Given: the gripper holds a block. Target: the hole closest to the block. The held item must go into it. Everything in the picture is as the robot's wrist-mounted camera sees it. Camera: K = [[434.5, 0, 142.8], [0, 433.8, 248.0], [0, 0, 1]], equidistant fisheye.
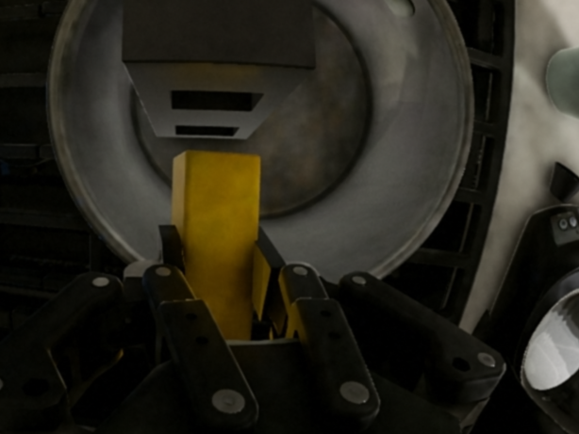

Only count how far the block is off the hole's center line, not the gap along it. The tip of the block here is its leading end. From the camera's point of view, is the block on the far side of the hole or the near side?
The far side
